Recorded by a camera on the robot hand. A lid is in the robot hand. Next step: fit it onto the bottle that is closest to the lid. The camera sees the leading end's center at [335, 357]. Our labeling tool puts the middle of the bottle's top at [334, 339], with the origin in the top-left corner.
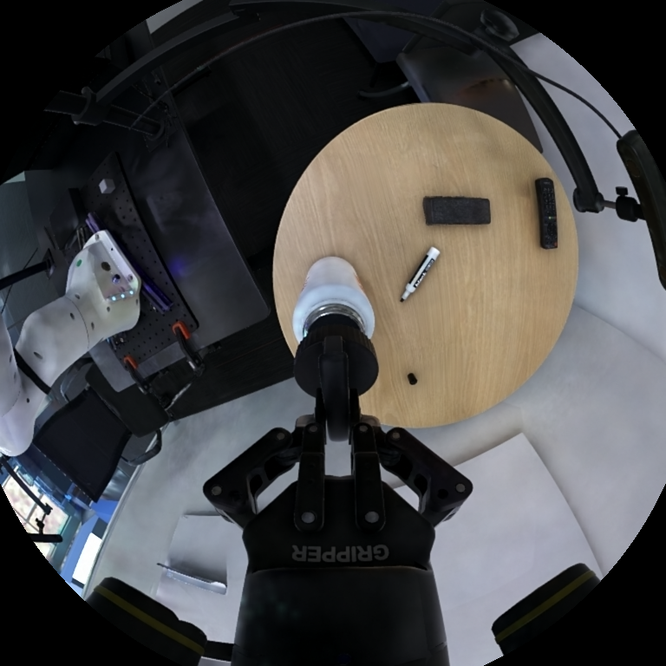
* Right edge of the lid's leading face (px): [375, 355]
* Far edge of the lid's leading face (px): [337, 385]
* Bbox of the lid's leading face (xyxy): [296, 323, 375, 385]
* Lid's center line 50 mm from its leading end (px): [336, 401]
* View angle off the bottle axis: 28°
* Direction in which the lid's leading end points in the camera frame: [-0.01, -0.55, 0.83]
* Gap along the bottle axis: 31 mm
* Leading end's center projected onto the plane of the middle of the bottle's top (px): [334, 340]
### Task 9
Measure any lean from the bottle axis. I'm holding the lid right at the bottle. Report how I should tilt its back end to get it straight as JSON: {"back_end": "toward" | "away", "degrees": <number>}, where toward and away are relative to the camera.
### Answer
{"back_end": "toward", "degrees": 7}
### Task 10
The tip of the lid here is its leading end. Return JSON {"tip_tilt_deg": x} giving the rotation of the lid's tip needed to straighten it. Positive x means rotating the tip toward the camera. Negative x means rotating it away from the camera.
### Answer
{"tip_tilt_deg": -7}
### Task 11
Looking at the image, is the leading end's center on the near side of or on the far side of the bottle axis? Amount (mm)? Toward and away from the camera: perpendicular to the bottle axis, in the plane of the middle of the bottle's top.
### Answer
Far side, 1 mm
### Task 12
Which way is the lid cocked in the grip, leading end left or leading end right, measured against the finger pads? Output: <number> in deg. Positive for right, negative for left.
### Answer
-1
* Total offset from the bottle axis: 1 mm
